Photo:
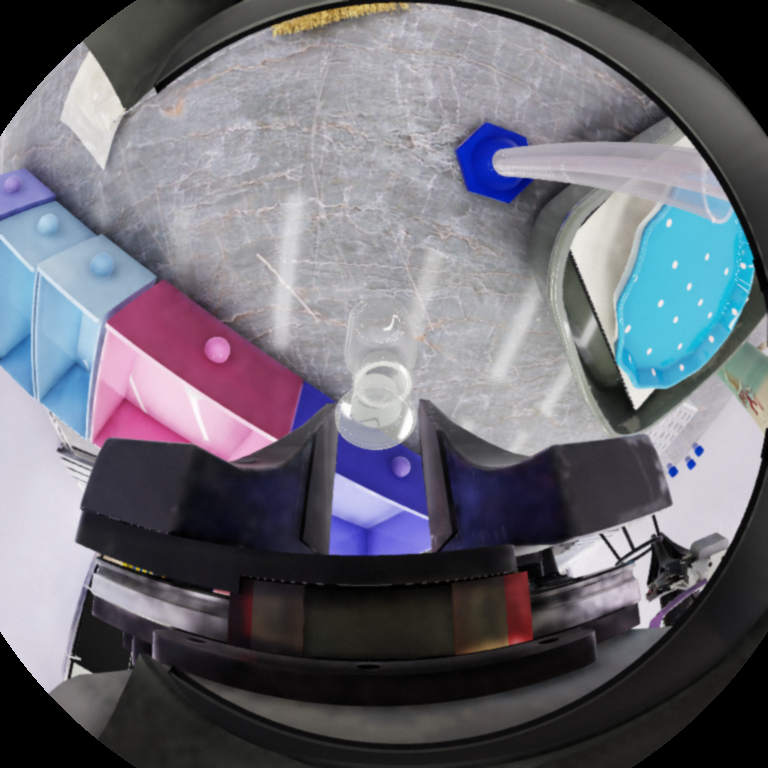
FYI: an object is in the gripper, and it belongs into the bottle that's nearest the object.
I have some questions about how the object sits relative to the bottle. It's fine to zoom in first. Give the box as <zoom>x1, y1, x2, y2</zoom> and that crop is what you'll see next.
<zoom>310, 340, 420, 450</zoom>
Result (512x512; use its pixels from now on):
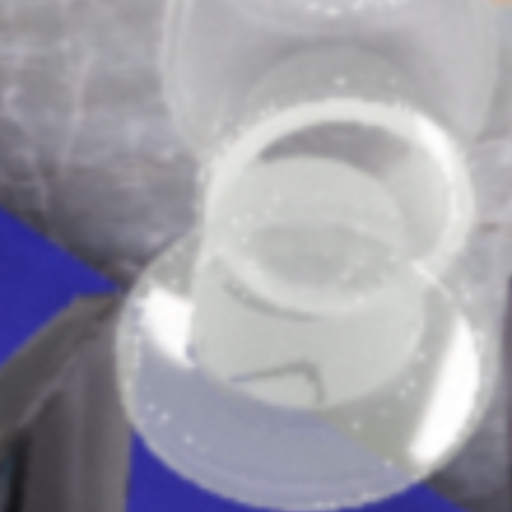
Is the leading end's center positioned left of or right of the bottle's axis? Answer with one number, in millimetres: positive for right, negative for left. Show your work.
Leading end at (305, 242), bottle at (339, 211)
Gap along the axis ≈ 8.9 mm
Pushed straight in, it lands at (303, 194)
Its miss has a component of 35.5 px left
Scale that way ≈ 8.59 px/mm
Offset = 35.5 / 8.59 = 4.1 mm
=> -4.1
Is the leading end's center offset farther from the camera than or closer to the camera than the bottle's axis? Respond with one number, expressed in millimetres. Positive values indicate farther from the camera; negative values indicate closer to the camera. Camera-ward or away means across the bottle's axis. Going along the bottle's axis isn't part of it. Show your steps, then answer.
Leading end at (305, 242), bottle at (339, 211)
Gap along the axis ≈ 8.9 mm
Pushed straight in, it lands at (303, 194)
Its miss has a component of 19.0 px closer to the camera
Scale that way ≈ 6.86 px/mm
Offset = 19.0 / 6.86 = 2.8 mm
=> -2.8
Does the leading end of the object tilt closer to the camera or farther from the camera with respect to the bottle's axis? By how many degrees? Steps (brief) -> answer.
If it were straight, the object would be seen about 39° from end-on
It's seen about 34° from end-on
Its back end leans 39 - 34 = 5° closer to the camera, so its leading end points farther from the camera
=> 5° farther
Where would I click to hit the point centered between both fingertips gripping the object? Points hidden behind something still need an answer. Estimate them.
(303, 277)
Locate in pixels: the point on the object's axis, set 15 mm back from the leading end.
(305, 324)
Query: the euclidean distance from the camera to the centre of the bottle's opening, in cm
17.2 cm
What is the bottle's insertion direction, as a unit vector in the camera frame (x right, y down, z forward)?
[-0.04, -0.60, 0.80]
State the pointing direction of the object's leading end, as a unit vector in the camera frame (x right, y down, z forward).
[-0.03, -0.54, 0.84]
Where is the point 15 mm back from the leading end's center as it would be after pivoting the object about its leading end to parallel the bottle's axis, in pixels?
(308, 332)
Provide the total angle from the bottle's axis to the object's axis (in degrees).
4
